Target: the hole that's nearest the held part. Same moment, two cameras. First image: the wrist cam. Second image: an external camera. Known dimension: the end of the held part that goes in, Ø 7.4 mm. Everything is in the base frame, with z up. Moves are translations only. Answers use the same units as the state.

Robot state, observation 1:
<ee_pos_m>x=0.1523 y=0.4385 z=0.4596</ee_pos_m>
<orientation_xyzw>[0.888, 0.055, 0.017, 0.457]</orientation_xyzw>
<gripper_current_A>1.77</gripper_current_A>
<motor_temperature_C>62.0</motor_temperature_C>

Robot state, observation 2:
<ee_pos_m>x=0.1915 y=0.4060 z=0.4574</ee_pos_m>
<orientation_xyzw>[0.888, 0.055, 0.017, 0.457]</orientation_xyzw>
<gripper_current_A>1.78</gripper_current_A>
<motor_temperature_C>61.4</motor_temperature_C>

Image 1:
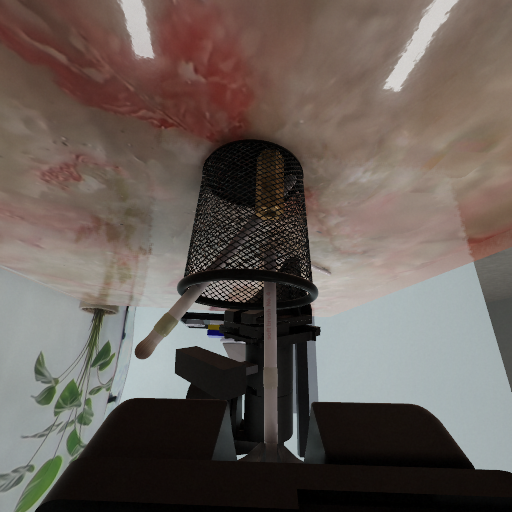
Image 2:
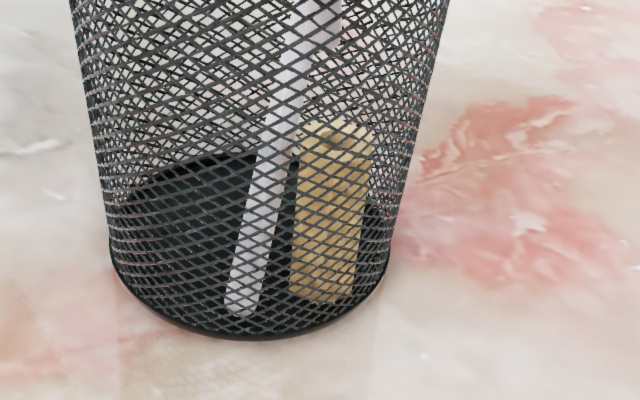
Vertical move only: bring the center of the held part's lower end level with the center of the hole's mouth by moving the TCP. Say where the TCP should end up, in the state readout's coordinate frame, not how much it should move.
x=0.1915 y=0.4060 z=0.4353
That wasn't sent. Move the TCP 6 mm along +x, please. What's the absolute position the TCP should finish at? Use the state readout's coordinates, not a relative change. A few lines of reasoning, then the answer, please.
Now at x=0.1915 y=0.4060 z=0.4574
Move by x=0.0060 y=0.0000 z=0.0000
x: 0.1915 + 0.0060 = 0.1975
y: 0.4060 + 0.0000 = 0.4060
z: 0.4574 + 0.0000 = 0.4574
Answer: x=0.1975 y=0.4060 z=0.4574
